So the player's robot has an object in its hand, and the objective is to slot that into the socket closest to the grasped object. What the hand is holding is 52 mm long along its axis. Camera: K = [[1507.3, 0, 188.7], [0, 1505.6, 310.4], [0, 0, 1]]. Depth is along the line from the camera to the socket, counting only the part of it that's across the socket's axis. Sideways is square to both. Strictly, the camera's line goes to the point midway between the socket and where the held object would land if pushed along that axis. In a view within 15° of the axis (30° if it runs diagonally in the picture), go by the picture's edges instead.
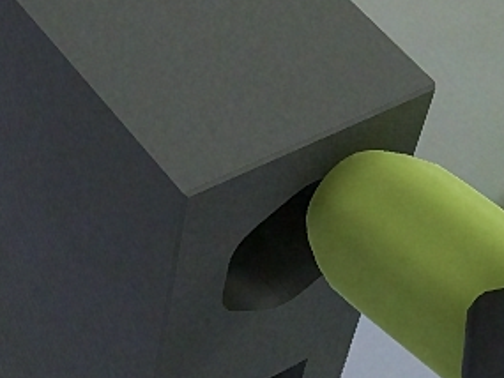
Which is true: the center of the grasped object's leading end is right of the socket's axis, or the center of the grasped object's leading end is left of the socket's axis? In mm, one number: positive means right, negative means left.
9
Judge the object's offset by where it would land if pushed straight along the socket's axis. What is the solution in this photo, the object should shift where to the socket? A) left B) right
A
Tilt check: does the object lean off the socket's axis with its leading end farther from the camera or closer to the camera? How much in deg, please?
4.5 degrees farther
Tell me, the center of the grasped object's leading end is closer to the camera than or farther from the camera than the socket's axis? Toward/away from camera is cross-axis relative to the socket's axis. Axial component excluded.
closer
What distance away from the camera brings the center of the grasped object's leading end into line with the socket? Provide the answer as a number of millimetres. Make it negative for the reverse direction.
5
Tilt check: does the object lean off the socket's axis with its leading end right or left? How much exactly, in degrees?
8.1 degrees left
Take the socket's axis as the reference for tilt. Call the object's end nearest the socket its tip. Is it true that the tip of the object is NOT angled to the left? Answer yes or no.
no
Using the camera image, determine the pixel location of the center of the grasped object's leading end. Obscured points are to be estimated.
[342, 194]
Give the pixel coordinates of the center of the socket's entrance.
[298, 245]
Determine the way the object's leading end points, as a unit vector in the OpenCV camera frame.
[-0.63, -0.56, 0.53]
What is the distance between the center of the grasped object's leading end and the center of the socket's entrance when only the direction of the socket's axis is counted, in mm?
1
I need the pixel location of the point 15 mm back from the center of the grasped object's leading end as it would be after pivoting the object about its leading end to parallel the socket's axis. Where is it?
[415, 272]
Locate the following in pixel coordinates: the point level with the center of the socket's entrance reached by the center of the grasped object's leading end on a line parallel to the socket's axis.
[337, 189]
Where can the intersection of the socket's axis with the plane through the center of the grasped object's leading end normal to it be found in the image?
[303, 250]
